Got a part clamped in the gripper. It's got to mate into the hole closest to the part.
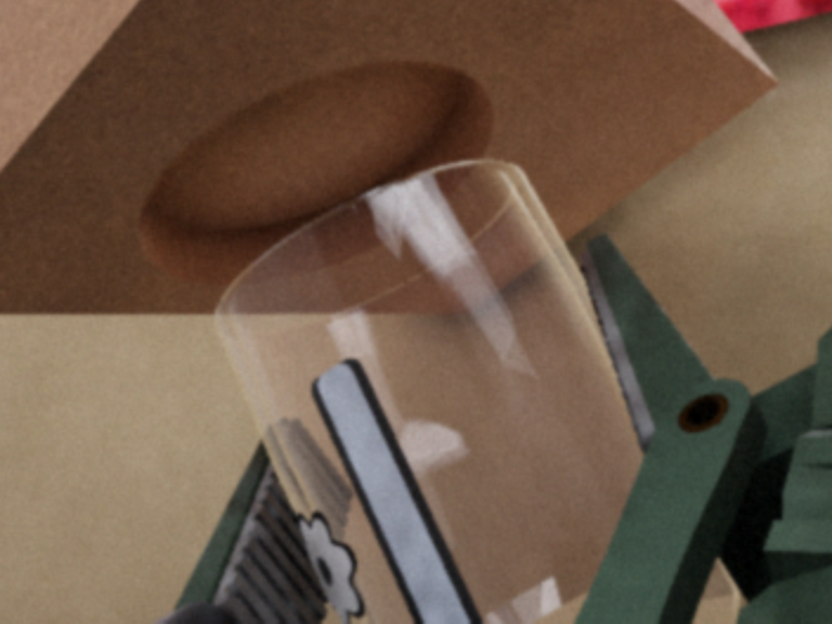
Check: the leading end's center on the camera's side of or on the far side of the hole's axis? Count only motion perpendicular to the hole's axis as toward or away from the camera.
far side
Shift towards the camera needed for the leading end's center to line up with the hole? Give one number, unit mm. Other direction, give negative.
8.6
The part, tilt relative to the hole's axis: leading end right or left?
left
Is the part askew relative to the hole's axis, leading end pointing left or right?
left
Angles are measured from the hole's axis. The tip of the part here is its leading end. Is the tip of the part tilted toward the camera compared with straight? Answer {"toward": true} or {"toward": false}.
{"toward": true}
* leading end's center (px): (375, 253)
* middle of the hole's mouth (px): (328, 187)
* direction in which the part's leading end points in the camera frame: [-0.45, -0.82, 0.34]
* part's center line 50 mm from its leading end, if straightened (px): (481, 487)
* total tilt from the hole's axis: 6 deg
